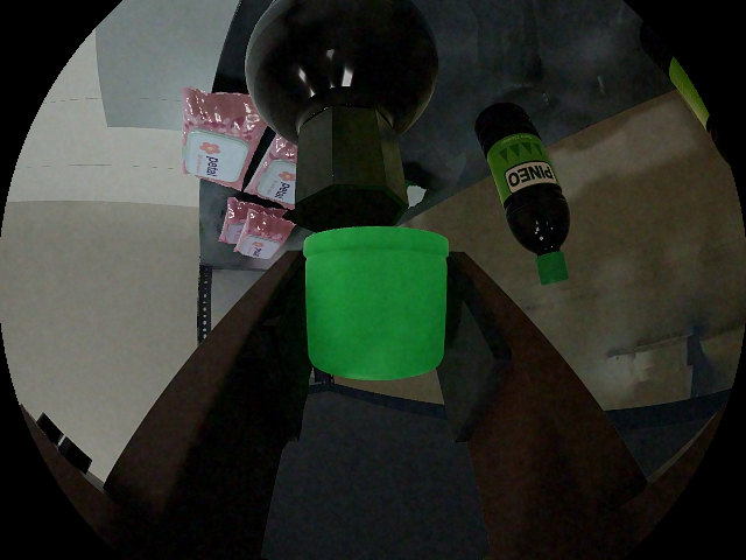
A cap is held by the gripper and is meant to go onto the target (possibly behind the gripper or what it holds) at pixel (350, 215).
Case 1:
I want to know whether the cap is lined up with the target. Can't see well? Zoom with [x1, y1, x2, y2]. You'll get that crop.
[270, 80, 530, 340]
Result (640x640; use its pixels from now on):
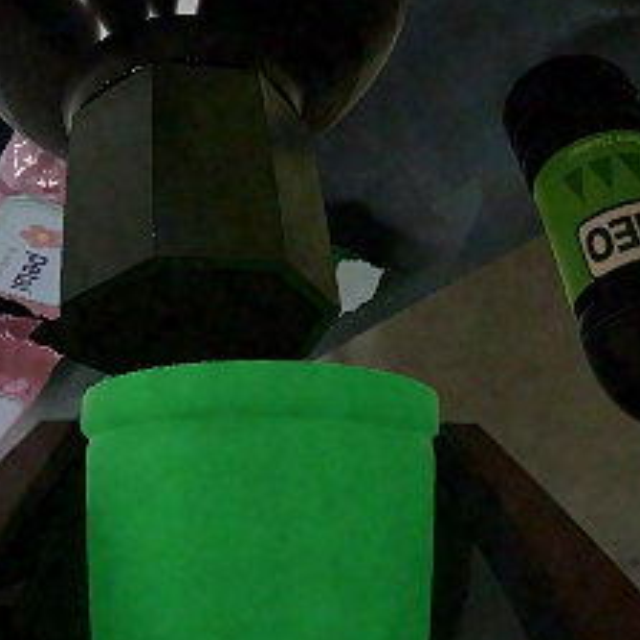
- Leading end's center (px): (260, 401)
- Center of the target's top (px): (197, 333)
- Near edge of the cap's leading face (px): (262, 359)
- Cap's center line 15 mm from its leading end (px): (260, 576)
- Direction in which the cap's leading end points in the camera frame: [0.00, -1.00, 0.03]
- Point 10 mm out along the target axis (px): (206, 444)
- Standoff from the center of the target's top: 6 mm
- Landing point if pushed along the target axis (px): (253, 339)
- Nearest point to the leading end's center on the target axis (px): (202, 397)

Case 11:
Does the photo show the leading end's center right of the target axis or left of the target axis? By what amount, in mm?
Right, 5 mm

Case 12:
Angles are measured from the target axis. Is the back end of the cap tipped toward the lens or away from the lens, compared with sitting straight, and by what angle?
Away from the lens, 10°

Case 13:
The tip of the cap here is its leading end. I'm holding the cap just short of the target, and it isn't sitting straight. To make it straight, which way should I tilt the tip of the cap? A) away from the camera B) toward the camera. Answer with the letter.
A

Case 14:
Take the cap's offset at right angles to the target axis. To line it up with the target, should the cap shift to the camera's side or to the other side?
the camera's side

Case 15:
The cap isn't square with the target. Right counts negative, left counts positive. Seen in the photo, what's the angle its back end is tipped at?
5°

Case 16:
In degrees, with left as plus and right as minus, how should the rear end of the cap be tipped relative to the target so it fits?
-5°

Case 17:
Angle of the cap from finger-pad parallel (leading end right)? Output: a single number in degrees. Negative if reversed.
0
